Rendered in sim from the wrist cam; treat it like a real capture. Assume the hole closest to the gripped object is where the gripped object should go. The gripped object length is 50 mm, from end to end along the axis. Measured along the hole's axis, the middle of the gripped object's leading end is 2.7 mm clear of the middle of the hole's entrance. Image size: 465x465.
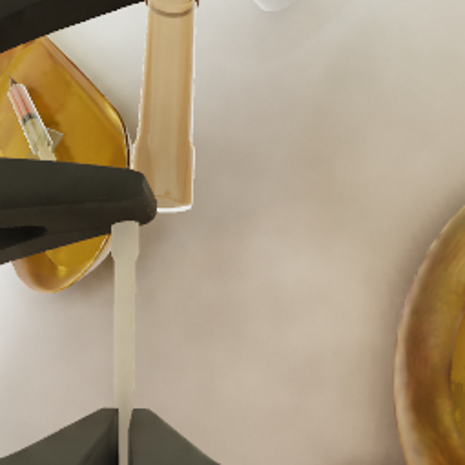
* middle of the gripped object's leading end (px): (125, 219)
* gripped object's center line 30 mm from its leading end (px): (124, 415)
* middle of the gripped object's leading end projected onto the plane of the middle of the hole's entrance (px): (125, 202)
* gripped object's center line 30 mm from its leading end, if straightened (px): (120, 425)
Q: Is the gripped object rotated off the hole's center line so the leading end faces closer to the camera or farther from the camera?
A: closer
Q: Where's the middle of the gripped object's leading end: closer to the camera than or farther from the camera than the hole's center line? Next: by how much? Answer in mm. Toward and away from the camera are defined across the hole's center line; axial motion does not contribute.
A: farther, 0.1 mm
